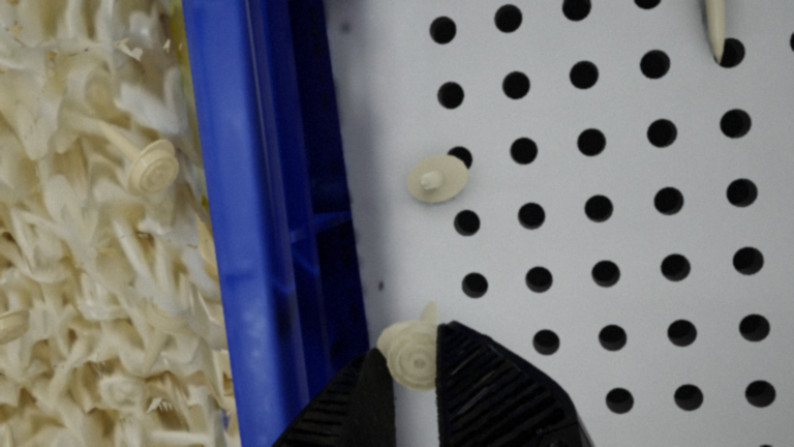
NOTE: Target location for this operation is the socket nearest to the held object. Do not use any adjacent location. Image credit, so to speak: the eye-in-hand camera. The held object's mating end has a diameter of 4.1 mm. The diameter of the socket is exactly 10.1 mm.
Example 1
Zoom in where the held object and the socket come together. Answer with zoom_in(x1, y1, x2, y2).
zoom_in(360, 200, 540, 380)
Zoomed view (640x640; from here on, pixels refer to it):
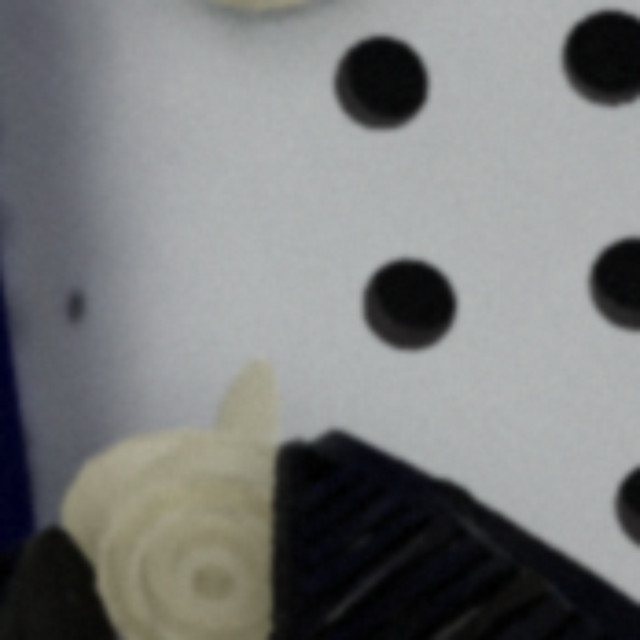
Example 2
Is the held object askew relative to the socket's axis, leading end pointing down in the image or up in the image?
Up
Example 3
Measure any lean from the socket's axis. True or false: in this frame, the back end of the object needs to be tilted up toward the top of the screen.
True
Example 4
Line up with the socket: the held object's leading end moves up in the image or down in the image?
Down
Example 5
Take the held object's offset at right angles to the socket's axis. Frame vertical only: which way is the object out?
Toward the top
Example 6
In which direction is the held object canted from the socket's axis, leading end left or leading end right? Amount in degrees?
3.9° left
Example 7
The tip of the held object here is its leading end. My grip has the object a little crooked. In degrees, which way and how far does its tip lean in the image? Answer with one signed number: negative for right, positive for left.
3.9°
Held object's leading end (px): [262, 351]
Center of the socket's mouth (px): [409, 305]
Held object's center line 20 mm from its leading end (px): [239, 460]
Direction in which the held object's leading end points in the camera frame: [0.14, -0.32, 0.94]
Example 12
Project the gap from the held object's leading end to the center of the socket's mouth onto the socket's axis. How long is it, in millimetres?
Can't tell exactly from nearly end-on: probably 38 to 66 mm. A look from the side would help.
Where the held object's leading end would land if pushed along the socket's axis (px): [355, 228]
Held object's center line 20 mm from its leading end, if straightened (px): [220, 407]
